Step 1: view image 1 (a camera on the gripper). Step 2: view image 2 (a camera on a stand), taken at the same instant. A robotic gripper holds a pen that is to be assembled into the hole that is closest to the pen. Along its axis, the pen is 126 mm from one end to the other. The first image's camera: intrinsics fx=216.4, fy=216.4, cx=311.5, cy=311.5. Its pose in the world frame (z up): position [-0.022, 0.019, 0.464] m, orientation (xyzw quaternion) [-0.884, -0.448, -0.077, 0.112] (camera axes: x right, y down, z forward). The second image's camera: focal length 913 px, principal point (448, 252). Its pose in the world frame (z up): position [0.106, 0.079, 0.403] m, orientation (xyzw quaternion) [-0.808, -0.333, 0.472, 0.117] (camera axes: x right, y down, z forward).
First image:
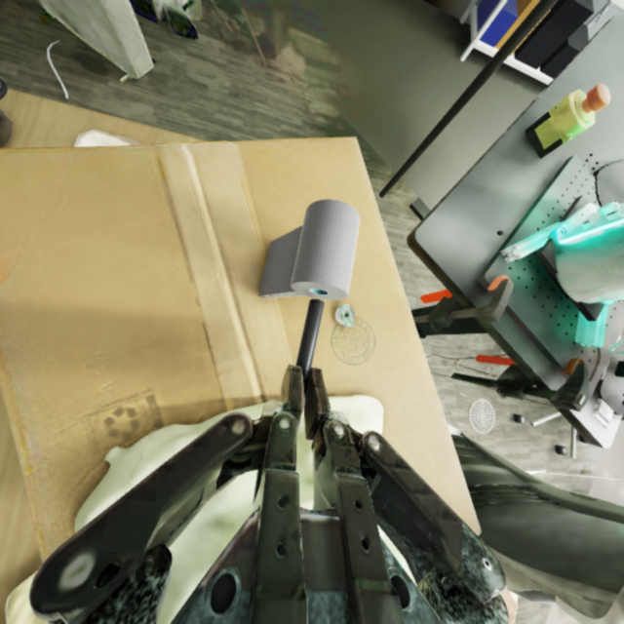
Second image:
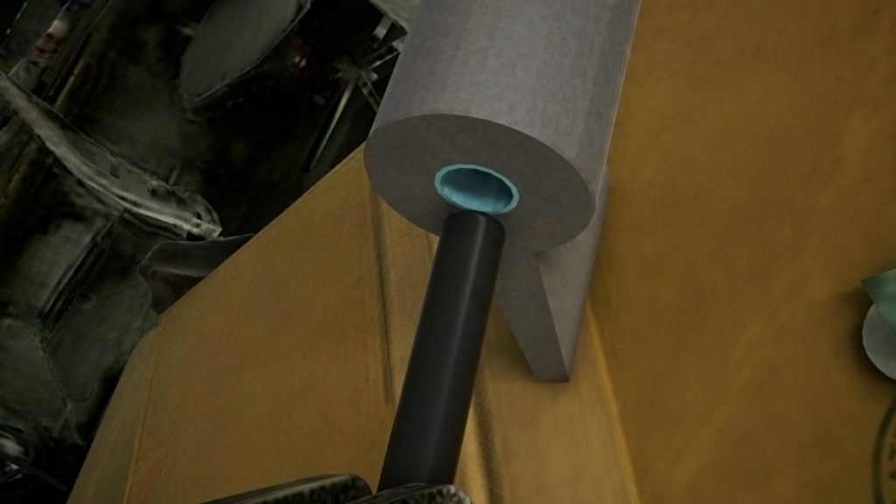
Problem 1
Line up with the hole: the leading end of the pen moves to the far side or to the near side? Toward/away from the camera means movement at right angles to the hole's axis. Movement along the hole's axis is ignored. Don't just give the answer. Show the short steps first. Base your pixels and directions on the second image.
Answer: The second image: leading end at (476, 221), hole at (476, 190)
The first image: leading end at (317, 299), hole at (319, 291)
Let g be the gap along the axis, d the offset away from the second image's camera, and s the offset to the right in the second image
s ≈ 1.4 mm
In the second image it looks 4.9 mm out along the axis: 0.84 g + 0.54 d = 4.9
In the first image it looks 0.0 mm across the axis (right is positive): -0.91 d + 0.42 s = 0.0
Solving: g = 5.4 mm, d = 0.6 mm
Final answer: near side
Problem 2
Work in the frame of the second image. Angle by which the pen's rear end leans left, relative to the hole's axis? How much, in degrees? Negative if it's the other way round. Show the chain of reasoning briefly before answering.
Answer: Leading end at (476, 221)
30 mm back along its center line: (436, 392)
If it were straight, that would be at (427, 386)
The difference has a component of 10.8 px right
At about 6.65 px/mm, that's 10.8 / 6.65 = 1.6 mm
Its rear end leans asin(1.6 / 30) = 3° that way, so its leading end points left
Final answer: -3
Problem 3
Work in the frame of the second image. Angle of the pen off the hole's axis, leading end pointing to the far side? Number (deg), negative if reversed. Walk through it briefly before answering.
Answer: If it were straight, the pen would be seen about 59° from end-on
It's seen about 62° from end-on
Its rear end leans 62 - 59 = 3° to the far side, so its leading end points to the near side
Final answer: -3
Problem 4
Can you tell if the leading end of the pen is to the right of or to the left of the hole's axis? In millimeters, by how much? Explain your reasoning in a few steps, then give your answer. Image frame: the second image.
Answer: Leading end at (476, 221), hole at (476, 190)
Gap along the axis ≈ 5.3 mm
Pushed straight in, it lands at (483, 194)
Its miss has a component of 8.6 px right
Scale that way ≈ 5.97 px/mm
Offset = 8.6 / 5.97 = 1.4 mm
Final answer: 1.4 mm right
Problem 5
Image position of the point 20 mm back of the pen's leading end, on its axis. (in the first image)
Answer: (311, 328)
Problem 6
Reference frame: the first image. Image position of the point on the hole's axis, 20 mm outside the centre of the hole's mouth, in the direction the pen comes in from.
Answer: (313, 320)
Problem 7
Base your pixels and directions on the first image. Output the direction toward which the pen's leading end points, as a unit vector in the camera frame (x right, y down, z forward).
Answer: [0.20, -0.97, 0.10]
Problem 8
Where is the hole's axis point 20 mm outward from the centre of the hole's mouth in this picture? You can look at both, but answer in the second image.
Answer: (445, 293)
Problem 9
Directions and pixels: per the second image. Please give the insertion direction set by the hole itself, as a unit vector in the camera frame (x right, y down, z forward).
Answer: [0.26, -0.84, 0.47]
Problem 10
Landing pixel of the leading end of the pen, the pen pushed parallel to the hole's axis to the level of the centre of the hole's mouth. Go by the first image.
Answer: (318, 292)
